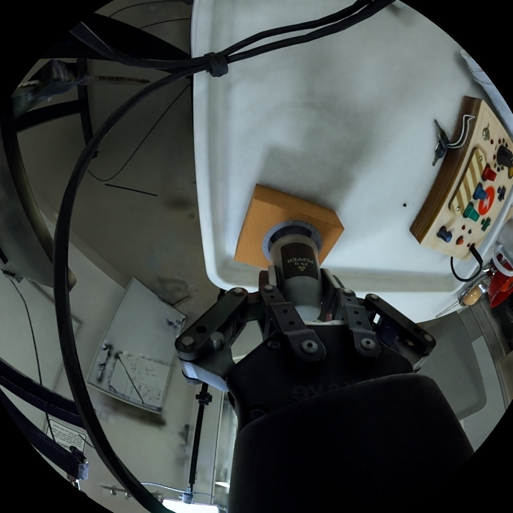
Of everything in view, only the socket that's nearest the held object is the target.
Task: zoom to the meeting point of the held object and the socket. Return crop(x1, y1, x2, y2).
crop(220, 190, 390, 360)
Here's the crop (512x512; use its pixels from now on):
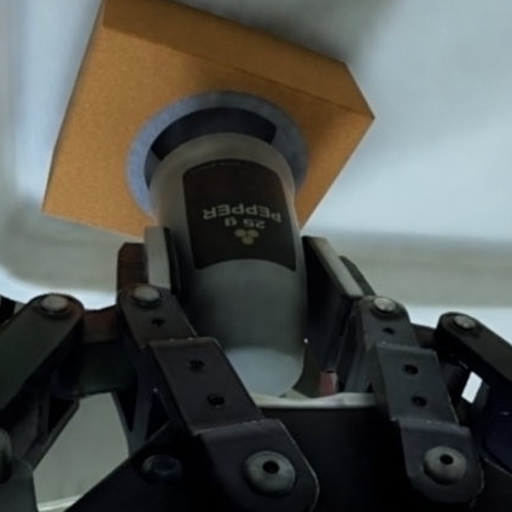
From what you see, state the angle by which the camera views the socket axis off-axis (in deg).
38 degrees
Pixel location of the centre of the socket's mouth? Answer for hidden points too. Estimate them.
[218, 170]
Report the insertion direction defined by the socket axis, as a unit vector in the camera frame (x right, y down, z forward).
[0.05, -0.65, 0.76]
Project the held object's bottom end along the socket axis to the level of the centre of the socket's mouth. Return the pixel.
[220, 187]
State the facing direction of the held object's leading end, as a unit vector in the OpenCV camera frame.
[0.05, -0.65, 0.76]
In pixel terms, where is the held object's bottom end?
[221, 191]
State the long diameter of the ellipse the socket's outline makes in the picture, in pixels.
148 px
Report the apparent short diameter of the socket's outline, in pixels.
118 px
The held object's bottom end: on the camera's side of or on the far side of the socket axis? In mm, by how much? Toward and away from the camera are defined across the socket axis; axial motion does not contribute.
far side, 7 mm
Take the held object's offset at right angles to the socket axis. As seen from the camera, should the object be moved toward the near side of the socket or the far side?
near
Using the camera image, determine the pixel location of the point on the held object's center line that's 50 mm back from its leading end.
[237, 315]
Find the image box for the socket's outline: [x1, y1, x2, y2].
[144, 106, 291, 225]
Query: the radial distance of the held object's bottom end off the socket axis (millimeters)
7 mm
